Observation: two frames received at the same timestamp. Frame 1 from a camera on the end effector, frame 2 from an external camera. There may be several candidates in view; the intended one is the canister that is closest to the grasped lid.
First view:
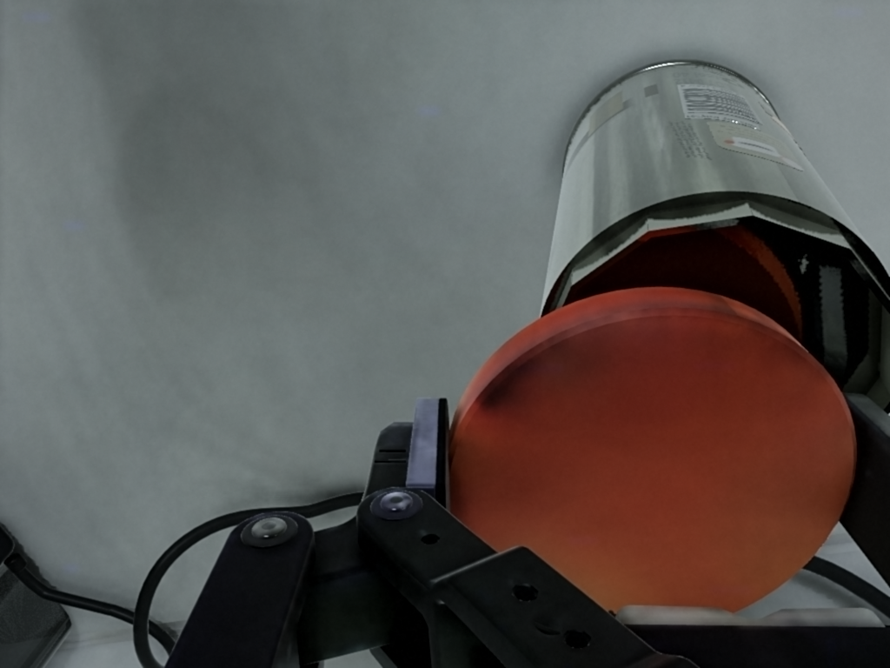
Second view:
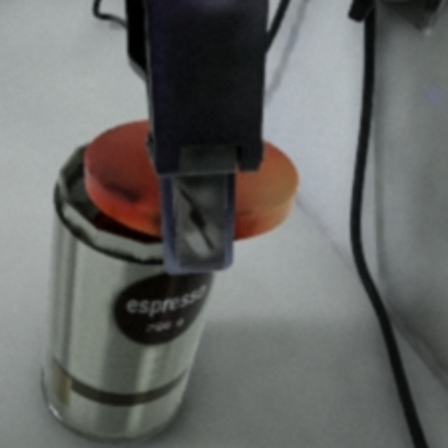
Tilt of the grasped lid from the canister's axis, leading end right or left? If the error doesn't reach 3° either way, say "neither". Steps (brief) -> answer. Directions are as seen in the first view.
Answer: Leading end at (635, 460)
10 mm back along its center line: (646, 492)
If it were straight, that would be at (637, 494)
The difference has a component of 10.0 px right
At about 5.46 px/mm, that's 10.0 / 5.46 = 1.8 mm
Its tail end leans asin(1.8 / 10) = 10° that way, so its leading end points left
Answer: left
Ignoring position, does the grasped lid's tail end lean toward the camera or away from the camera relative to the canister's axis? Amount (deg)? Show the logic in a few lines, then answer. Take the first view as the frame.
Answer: Leading end at (635, 460)
10 mm back along its center line: (646, 492)
If it were straight, that would be at (637, 494)
The difference has a component of 0.7 px toward the camera
At about 4.09 px/mm, that's 0.7 / 4.09 = 0.2 mm
Its tail end leans asin(0.2 / 10) = 1° that way, so its leading end points away from the camera
Answer: 1° toward
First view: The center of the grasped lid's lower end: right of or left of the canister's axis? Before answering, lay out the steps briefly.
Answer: Leading end at (635, 460), canister at (713, 378)
Gap along the axis ≈ 12.2 mm
Pushed straight on, it lands at (634, 423)
Its miss has a component of 84.5 px left
Scale that way ≈ 5.02 px/mm
Offset = 84.5 / 5.02 = 16.8 mm
Answer: left
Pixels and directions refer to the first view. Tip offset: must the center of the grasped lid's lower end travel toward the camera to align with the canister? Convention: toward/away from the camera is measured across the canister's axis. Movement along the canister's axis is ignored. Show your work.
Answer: The first view: leading end at (635, 460), canister at (713, 378)
The second view: leading end at (190, 184), canister at (149, 182)
Let g be the gap along the axis, d the offset away from the first view's camera, and s the offset to the right in the first view
s ≈ -16.8 mm
In the first view it looks 13.5 mm out along the axis: 0.56 g + 0.83 d + 0.08 s = 13.5
In the second view it looks 1.9 mm out along the axis: 0.79 g + 0.2 d + 0.58 s = 1.9
Solving: g = 12.3 mm, d = 9.6 mm
Answer: yes
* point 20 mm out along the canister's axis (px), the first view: (726, 440)
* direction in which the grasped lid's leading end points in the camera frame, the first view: [0.01, -0.46, 0.89]
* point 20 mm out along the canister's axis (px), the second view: (157, 141)
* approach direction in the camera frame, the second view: [-0.20, 0.77, 0.61]
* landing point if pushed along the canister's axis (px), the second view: (184, 209)
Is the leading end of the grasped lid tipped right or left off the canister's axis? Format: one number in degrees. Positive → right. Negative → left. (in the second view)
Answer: 5
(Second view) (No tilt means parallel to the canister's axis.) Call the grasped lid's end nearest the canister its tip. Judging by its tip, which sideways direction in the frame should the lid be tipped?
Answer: Left
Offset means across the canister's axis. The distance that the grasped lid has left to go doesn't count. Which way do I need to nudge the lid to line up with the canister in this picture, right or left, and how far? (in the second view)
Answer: Left, 15.1 mm
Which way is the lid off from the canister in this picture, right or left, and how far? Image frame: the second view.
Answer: Right, 15.1 mm
